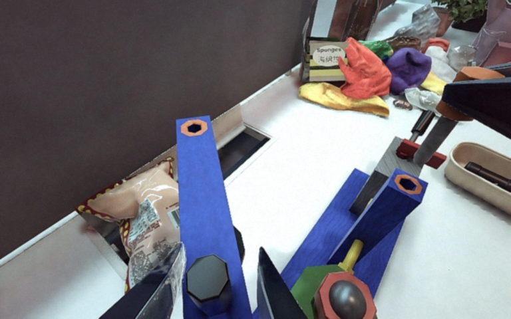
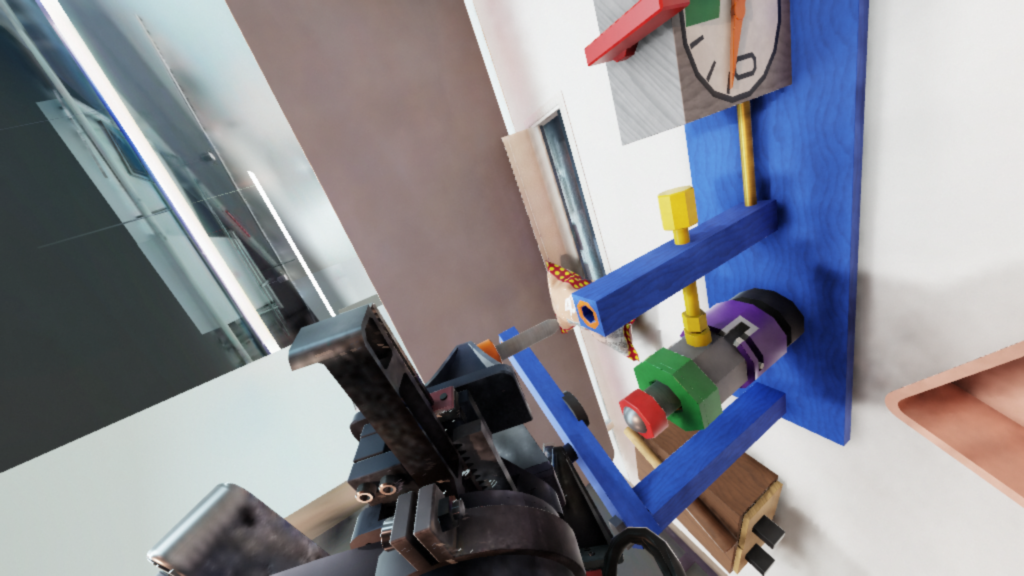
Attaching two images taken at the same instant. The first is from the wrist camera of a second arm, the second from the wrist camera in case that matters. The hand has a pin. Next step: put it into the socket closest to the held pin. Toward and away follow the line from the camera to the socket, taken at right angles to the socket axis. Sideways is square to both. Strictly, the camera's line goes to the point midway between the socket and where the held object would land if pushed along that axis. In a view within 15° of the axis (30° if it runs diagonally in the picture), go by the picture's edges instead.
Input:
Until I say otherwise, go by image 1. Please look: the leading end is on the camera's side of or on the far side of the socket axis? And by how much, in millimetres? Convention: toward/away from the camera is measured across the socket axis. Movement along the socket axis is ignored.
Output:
2.3 mm to the far side

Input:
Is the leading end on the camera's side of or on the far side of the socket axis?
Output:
far side

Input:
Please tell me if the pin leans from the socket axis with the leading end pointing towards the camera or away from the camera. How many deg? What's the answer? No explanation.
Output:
0°

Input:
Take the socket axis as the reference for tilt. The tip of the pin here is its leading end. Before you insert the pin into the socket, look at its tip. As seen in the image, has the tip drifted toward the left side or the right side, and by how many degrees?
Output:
The right side, 3 degrees

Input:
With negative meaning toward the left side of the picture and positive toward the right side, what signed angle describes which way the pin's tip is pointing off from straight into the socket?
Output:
+3°
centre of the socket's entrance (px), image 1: (408, 183)
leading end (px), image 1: (417, 162)
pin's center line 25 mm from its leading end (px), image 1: (436, 136)
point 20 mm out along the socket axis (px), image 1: (422, 168)
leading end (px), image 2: (557, 323)
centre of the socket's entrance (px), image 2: (587, 314)
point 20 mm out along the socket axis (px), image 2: (563, 328)
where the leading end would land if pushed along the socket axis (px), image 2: (582, 309)
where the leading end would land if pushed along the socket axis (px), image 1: (403, 179)

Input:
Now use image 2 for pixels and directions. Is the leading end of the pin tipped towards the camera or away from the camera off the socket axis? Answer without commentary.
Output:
towards

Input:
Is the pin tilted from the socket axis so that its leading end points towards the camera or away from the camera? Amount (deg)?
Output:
2° towards
